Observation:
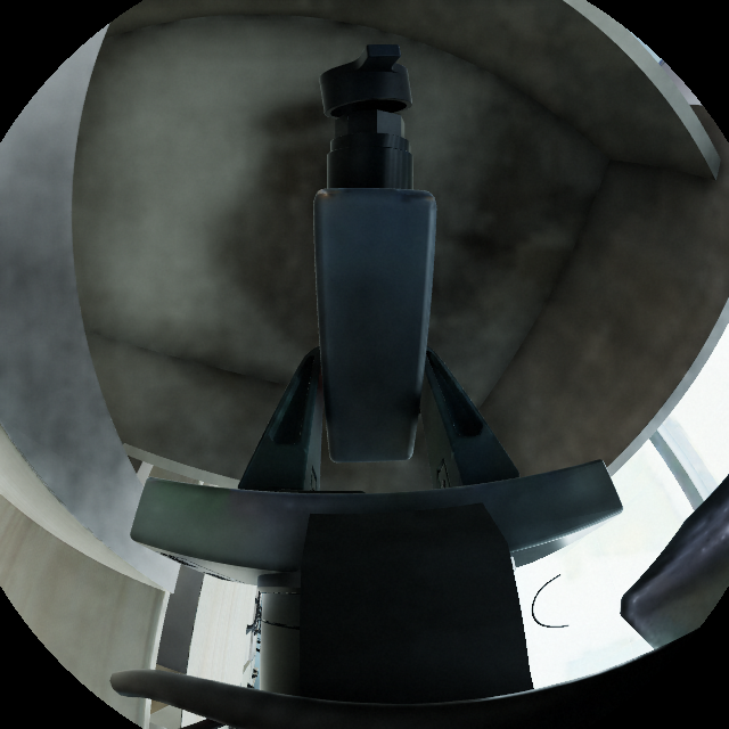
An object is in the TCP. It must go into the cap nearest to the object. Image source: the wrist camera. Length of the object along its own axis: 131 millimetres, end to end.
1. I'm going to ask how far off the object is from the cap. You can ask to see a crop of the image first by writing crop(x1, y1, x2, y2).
crop(220, 50, 490, 320)
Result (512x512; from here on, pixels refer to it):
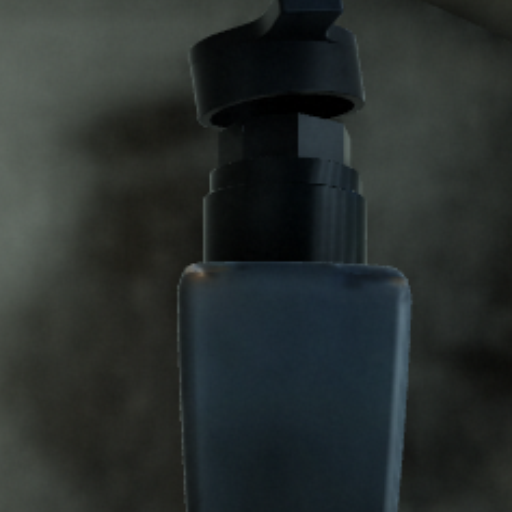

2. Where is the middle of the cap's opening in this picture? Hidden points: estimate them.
[282, 112]

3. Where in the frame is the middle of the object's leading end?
[285, 133]

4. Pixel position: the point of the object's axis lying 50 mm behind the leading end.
[284, 376]

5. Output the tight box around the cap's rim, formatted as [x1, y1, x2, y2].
[210, 93, 355, 128]

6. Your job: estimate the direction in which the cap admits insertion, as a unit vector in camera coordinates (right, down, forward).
[-0.12, -0.81, -0.58]

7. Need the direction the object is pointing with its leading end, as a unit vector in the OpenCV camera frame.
[0.00, -0.88, -0.48]

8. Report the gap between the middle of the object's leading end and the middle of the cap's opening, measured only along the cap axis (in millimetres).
4 mm

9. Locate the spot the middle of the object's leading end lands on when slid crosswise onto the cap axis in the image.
[284, 130]

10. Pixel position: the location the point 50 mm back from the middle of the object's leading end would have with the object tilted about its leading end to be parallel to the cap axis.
[314, 370]

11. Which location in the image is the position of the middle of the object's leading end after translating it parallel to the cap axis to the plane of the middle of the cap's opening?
[283, 116]

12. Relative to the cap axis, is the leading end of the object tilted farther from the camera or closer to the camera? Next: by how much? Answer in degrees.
farther, 7.4 degrees

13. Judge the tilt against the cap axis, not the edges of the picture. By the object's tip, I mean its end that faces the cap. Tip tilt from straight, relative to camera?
7.4° away from the camera.

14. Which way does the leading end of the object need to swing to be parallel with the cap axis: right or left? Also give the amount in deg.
left, 6.9 degrees

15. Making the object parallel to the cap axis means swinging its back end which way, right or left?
right
